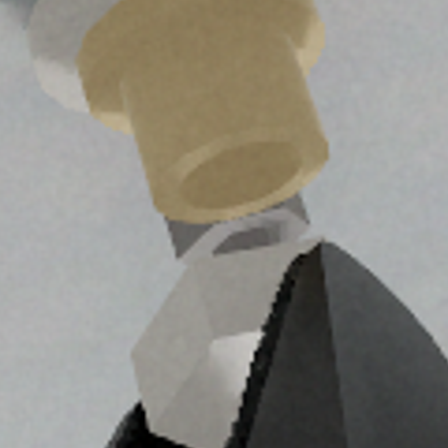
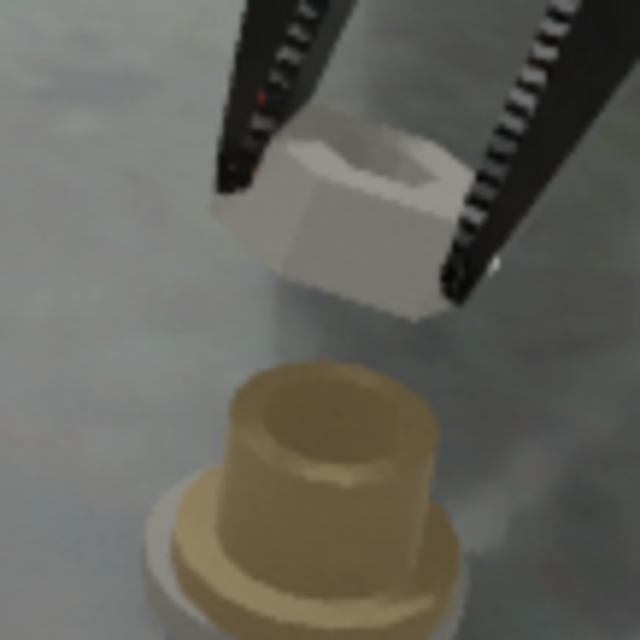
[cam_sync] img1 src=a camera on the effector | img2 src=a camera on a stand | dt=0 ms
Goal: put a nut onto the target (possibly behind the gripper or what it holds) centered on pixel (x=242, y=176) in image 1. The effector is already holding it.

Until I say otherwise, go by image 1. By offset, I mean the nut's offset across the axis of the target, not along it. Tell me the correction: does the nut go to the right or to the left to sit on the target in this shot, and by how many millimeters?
To the right, 1.6 millimeters
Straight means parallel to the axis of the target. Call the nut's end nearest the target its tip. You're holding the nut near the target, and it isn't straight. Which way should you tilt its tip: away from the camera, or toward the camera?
toward
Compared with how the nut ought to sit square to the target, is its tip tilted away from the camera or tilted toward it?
Away from the camera
